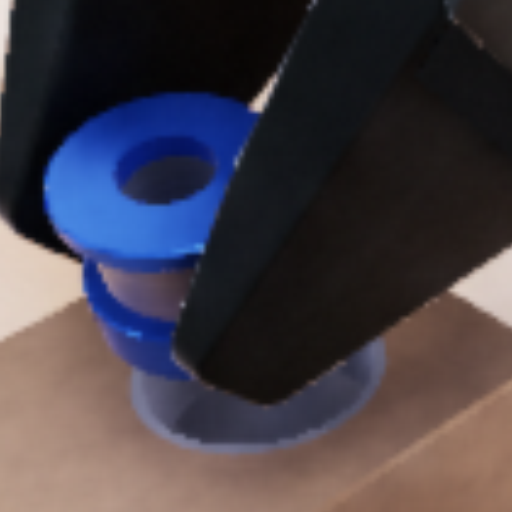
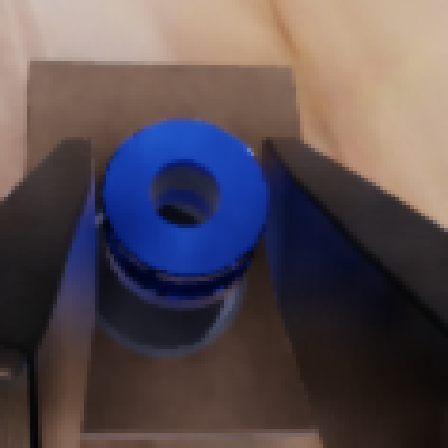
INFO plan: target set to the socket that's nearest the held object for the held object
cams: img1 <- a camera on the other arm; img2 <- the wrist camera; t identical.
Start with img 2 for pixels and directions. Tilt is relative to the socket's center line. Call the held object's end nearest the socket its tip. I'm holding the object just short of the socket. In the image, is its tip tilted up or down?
Down
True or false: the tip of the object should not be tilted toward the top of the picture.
False
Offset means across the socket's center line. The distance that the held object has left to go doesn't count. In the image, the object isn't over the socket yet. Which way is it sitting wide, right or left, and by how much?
Right, 1 mm
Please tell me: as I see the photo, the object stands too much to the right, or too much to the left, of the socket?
Too much to the right
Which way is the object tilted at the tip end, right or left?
Right
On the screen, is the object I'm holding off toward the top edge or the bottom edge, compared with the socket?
top
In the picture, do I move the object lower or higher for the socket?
Move it lower in the picture.
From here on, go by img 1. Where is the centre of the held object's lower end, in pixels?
(210, 300)
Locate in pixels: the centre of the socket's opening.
(258, 368)
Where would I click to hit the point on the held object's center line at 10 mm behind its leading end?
(179, 209)
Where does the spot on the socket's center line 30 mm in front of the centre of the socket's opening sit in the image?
(174, 54)
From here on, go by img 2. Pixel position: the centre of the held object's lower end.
(178, 233)
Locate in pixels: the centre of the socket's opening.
(161, 263)
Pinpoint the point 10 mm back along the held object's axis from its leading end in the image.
(183, 205)
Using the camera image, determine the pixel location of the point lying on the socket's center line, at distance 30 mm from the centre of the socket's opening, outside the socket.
(202, 204)
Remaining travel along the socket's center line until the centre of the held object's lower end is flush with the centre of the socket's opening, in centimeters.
0.8 cm
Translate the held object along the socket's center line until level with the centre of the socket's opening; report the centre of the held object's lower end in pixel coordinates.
(169, 247)
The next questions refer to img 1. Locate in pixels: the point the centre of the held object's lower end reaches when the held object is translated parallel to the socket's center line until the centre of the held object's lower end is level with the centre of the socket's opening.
(231, 373)
